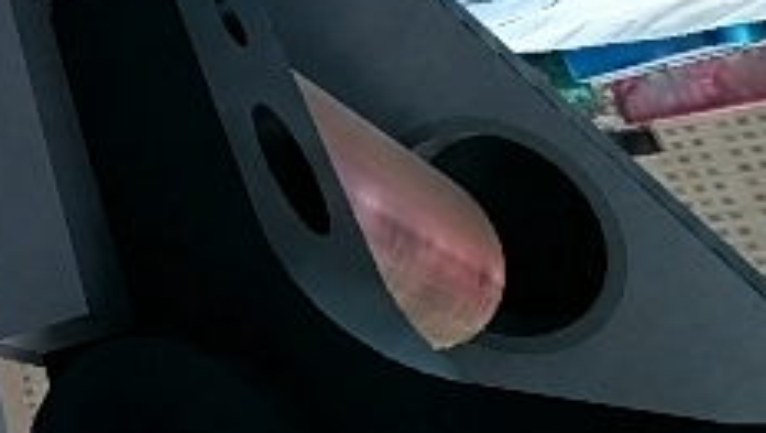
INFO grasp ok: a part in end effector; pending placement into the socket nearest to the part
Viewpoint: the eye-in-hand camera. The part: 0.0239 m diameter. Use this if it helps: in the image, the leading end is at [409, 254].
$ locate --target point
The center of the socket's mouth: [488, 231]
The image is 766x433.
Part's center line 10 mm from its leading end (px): [381, 239]
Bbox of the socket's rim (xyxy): [384, 132, 606, 336]
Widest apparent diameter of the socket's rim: 240 px
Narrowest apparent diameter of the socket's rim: 183 px
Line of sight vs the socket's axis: 9 degrees
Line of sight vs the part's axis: 19 degrees
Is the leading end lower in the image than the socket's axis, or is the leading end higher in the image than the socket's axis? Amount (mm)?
3 mm lower
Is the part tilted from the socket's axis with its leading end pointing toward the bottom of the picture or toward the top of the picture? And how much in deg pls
14 degrees down
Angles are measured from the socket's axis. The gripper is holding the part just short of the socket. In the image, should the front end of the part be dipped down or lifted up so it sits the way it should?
up
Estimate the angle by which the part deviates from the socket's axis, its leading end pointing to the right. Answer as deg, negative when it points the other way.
5
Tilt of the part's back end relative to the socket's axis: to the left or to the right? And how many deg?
5 degrees left
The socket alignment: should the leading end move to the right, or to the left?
Right
